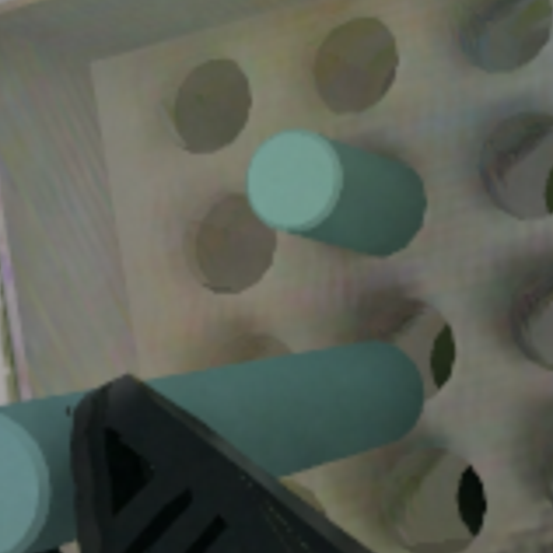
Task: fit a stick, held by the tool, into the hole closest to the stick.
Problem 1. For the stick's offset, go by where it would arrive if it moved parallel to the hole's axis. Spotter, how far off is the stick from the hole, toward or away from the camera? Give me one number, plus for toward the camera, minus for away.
-2 mm

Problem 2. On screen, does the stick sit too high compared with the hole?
No

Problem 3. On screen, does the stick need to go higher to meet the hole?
Yes

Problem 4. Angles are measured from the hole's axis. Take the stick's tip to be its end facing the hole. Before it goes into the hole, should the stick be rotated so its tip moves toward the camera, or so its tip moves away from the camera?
It should be rotated so its tip moves toward the camera.

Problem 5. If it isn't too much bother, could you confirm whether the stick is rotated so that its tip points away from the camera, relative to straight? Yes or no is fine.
Yes

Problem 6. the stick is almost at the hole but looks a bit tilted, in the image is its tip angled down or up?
its tip is angled up.
